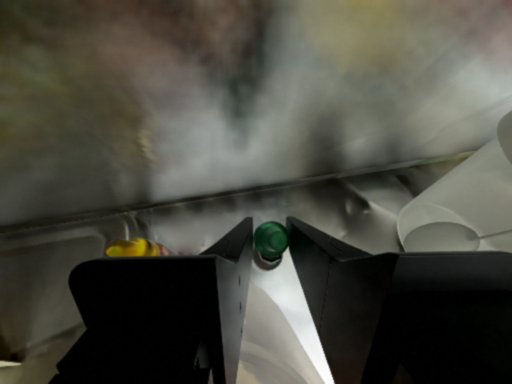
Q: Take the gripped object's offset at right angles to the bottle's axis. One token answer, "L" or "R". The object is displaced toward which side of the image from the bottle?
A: L
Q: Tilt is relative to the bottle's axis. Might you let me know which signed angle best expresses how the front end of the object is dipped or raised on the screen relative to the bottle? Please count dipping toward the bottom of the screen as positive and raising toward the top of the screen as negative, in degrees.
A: -15°
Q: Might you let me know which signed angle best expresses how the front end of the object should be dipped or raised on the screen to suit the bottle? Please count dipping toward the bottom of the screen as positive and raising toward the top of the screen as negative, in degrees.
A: +15°
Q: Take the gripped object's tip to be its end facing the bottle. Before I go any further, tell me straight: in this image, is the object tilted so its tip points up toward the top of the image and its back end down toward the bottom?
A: Yes
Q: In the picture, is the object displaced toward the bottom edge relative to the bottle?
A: No
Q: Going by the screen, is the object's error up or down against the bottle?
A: The error is up on the screen.
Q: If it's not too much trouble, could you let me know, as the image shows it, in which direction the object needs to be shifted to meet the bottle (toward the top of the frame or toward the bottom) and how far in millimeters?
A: Toward the bottom of the frame, 6 mm
